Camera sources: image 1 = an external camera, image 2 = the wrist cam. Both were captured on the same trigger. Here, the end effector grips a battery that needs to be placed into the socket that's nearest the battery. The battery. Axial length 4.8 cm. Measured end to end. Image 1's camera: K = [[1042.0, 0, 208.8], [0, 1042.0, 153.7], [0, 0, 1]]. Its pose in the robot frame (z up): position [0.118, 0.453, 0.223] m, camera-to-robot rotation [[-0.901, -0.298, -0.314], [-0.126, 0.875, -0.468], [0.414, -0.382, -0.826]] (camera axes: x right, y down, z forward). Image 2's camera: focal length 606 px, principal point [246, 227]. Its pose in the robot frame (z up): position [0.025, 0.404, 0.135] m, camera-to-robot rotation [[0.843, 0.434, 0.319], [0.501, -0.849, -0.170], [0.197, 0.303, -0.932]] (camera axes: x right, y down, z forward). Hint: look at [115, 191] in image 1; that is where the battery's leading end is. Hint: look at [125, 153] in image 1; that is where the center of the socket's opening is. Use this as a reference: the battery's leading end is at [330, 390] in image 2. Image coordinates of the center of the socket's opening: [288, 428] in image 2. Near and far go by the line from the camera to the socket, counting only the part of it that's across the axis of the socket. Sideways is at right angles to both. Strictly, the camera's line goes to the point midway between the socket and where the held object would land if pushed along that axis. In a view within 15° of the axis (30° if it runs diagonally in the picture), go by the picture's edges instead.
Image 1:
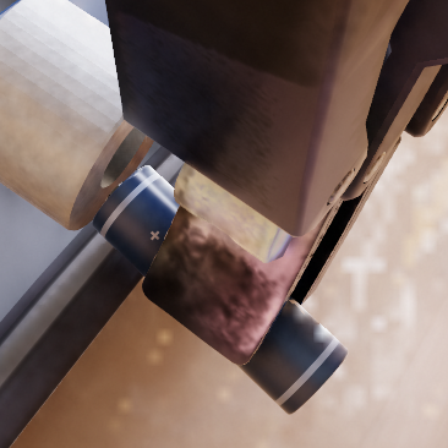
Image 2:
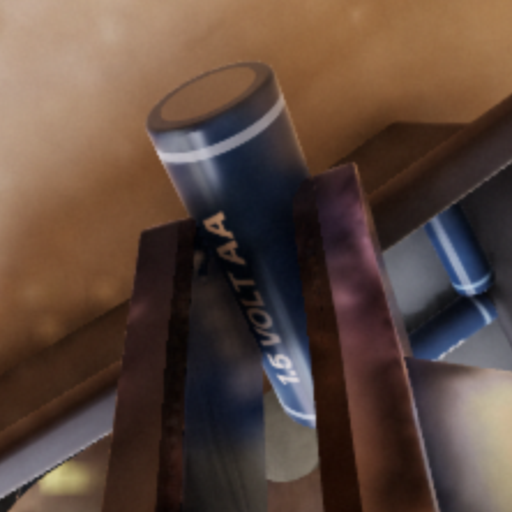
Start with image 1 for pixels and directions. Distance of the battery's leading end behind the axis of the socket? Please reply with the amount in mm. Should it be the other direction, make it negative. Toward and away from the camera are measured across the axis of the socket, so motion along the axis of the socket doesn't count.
-5
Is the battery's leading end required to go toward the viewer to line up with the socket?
No
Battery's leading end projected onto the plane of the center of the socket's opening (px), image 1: [99, 180]
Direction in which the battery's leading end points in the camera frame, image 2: [0.34, 0.77, 0.53]
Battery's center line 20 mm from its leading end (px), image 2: [287, 290]
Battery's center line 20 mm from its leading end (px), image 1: [198, 269]
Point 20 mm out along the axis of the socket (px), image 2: [224, 353]
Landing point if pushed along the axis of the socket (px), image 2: [339, 402]
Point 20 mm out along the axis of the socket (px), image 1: [217, 214]
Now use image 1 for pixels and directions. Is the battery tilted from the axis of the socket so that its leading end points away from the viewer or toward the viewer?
Away
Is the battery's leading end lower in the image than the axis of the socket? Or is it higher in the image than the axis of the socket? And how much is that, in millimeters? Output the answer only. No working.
7 mm lower
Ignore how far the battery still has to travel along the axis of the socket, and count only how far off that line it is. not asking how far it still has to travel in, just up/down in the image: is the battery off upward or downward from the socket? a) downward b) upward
a
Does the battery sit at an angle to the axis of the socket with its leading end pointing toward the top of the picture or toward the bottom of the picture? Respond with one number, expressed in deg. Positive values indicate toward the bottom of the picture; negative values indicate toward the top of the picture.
-9
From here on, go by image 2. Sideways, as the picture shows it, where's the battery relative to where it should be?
Too far right
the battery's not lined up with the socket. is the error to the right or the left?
to the right
